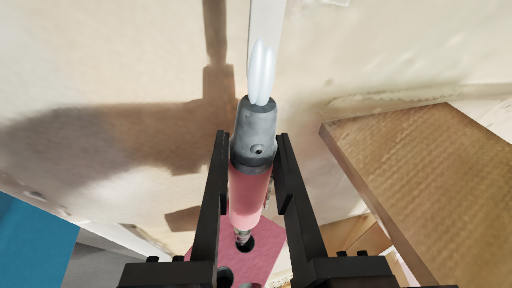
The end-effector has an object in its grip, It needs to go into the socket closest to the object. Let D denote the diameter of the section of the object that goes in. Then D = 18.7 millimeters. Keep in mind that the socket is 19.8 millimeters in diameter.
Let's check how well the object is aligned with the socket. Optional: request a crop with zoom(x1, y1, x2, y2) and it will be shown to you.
zoom(190, 188, 290, 288)
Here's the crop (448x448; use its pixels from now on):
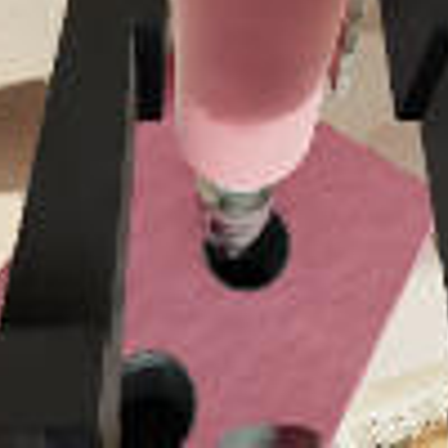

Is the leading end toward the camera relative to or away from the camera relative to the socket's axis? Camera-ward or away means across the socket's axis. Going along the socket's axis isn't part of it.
Away

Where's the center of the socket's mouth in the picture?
(246, 244)

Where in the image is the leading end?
(231, 218)

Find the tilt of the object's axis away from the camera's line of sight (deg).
20.6°

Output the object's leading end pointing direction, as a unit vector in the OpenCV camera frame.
[-0.10, 0.70, 0.70]

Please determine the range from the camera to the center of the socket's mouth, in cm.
24.4 cm

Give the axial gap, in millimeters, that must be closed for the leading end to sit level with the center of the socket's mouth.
Can't tell exactly at this size: roughly 0 to 22 mm. A closer look would settle it.

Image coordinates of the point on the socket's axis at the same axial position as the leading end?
(249, 229)

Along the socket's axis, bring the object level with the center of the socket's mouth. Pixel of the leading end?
(229, 233)
